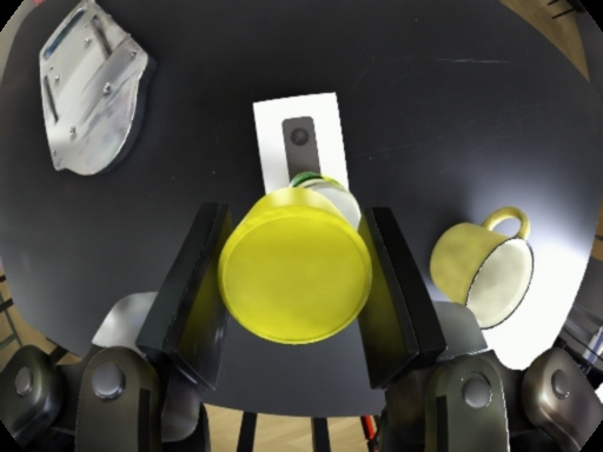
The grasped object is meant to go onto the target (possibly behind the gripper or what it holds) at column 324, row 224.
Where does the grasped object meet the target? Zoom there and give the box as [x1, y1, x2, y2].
[170, 130, 370, 330]
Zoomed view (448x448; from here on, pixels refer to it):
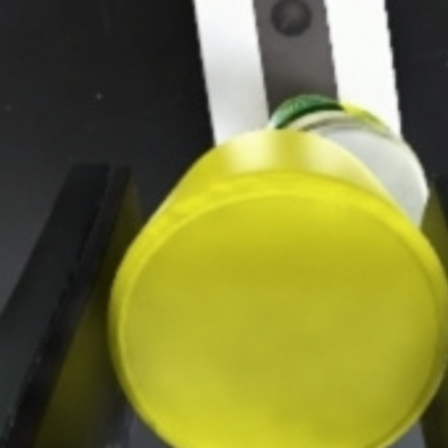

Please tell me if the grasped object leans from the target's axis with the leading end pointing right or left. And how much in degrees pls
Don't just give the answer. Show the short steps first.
Leading end at [278, 244]
20 mm back along its center line: [280, 307]
If it were straight, that would be at [277, 302]
The difference has a component of 2.4 px right
At about 10.29 px/mm, that's 2.4 / 10.29 = 0.2 mm
Its tail end leans asin(0.2 / 20) = 1° that way, so its leading end points left
Answer: 1 degree left

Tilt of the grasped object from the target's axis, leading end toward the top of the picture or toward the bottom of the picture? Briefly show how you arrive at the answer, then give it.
Leading end at [278, 244]
20 mm back along its center line: [280, 307]
If it were straight, that would be at [277, 302]
The difference has a component of 5.1 px toward the bottom of the picture
At about 9.46 px/mm, that's 5.1 / 9.46 = 0.5 mm
Its tail end leans asin(0.5 / 20) = 1° that way, so its leading end points toward the top of the picture
Answer: up

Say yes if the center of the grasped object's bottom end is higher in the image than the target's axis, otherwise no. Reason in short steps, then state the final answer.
Leading end at [278, 244], target at [347, 211]
Gap along the axis ≈ 8.1 mm
Pushed straight on, it lands at [278, 228]
Its miss has a component of 16.1 px toward the bottom of the picture
Scale that way ≈ 6.68 px/mm
Offset = 16.1 / 6.68 = 2.4 mm
Answer: no
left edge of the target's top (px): [261, 212]
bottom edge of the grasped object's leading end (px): [279, 345]
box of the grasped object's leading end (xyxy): [165, 128, 392, 345]
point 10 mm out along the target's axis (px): [356, 229]
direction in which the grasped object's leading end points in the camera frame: [-0.04, -0.26, 0.97]
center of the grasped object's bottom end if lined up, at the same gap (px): [354, 225]
